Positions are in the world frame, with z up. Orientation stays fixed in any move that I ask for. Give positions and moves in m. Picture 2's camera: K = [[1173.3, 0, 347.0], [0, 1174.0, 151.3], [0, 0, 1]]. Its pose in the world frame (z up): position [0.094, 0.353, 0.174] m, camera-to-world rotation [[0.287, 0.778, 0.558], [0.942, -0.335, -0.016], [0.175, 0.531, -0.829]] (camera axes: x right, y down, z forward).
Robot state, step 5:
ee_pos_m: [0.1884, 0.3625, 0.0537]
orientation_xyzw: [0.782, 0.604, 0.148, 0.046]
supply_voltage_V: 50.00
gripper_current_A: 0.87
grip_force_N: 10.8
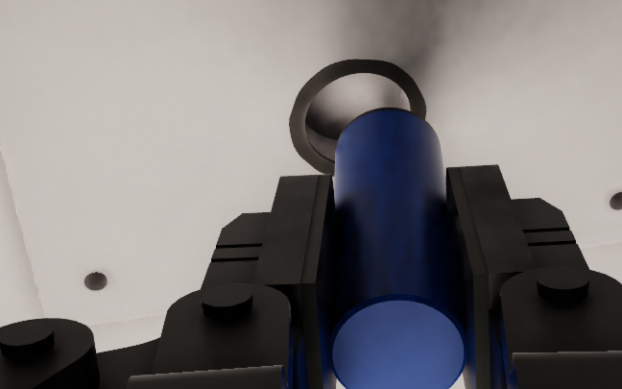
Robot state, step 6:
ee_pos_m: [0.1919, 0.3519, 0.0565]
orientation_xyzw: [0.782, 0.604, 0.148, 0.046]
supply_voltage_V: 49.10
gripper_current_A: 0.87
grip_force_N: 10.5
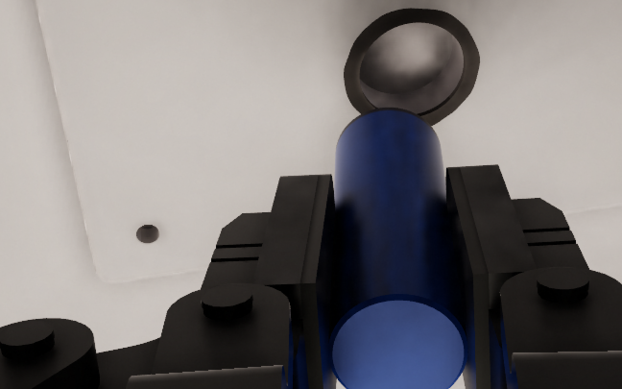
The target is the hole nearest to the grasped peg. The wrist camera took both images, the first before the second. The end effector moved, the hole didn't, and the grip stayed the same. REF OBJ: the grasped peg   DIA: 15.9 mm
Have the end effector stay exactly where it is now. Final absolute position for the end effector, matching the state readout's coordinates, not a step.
[0.1919, 0.3519, 0.0565]

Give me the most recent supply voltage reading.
49.10 V

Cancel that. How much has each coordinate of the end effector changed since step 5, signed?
[0.0035, -0.0106, 0.0028]
